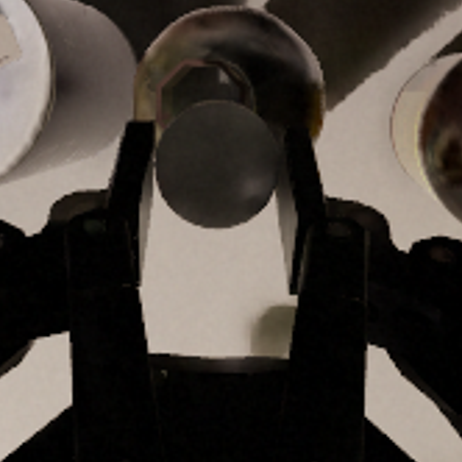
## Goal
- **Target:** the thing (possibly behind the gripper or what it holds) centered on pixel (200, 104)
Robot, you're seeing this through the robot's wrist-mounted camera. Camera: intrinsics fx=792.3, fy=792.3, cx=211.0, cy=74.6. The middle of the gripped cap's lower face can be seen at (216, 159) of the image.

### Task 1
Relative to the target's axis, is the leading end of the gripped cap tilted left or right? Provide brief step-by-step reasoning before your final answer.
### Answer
Leading end at (216, 159)
20 mm back along its center line: (218, 166)
If it were straight, that would be at (205, 166)
The difference has a component of 13.5 px right
At about 4.27 px/mm, that's 13.5 / 4.27 = 3.2 mm
Its tail end leans asin(3.2 / 20) = 9° that way, so its leading end points left
=> left
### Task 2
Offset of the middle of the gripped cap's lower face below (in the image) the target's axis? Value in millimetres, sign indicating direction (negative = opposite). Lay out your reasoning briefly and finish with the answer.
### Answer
Leading end at (216, 159), target at (200, 104)
Gap along the axis ≈ 5.9 mm
Pushed straight on, it lands at (218, 157)
Its miss has a component of 52.7 px toward the bottom of the picture
Scale that way ≈ 3.78 px/mm
Offset = 52.7 / 3.78 = 13.9 mm
=> +13.9
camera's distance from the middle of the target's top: 21.1 cm
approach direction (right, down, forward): [0.13, 0.02, 0.99]
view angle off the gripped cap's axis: 5°
